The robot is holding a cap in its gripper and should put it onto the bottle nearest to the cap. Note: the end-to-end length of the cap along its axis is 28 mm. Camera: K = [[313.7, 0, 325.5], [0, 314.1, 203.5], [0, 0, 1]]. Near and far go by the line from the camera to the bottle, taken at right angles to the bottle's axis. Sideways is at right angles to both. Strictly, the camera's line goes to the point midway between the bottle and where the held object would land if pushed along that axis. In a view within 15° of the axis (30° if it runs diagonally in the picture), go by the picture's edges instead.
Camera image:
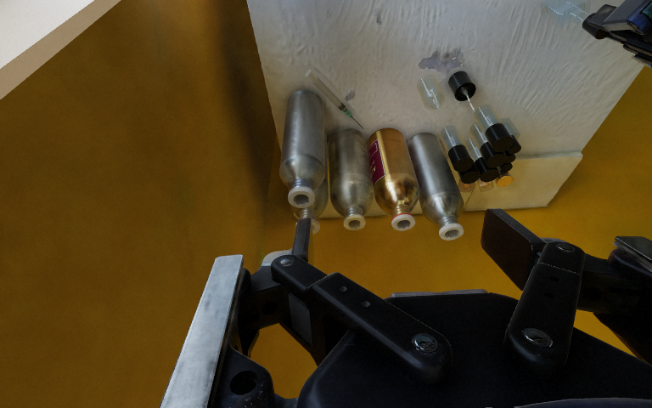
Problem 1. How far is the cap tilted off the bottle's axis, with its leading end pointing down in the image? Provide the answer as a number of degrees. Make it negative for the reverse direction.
-1

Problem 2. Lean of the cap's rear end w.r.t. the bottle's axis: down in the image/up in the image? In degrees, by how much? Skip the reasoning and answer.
down, 1°
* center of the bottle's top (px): (579, 18)
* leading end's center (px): (591, 21)
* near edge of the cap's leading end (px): (586, 17)
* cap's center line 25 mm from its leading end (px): (603, 30)
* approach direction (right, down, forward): [-0.02, -0.76, 0.65]
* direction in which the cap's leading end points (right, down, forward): [-0.04, -0.78, 0.63]
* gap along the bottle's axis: 19.5 mm
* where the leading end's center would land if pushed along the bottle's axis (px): (582, 15)
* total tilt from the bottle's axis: 2°
